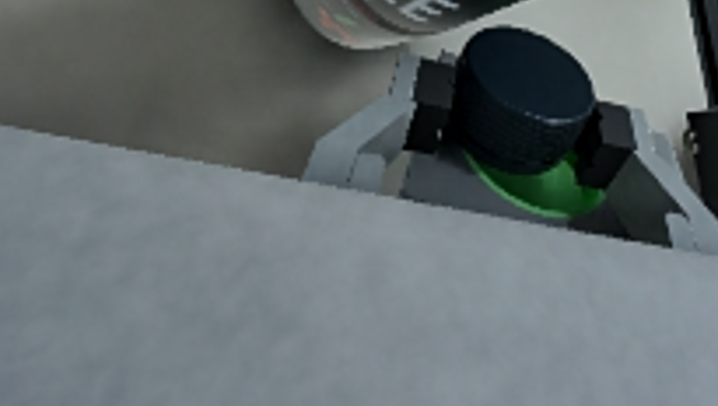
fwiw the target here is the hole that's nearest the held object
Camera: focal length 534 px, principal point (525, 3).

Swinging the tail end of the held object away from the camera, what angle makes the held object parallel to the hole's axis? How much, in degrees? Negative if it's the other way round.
4
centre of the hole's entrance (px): (534, 148)
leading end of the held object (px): (506, 118)
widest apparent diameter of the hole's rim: 154 px
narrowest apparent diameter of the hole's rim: 93 px
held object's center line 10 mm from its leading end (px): (519, 93)
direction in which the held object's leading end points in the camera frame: [-0.39, 0.79, 0.47]
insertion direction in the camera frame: [-0.41, 0.82, 0.40]
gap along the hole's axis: 4.3 mm
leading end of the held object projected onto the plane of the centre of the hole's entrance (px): (500, 129)
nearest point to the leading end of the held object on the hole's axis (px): (540, 137)
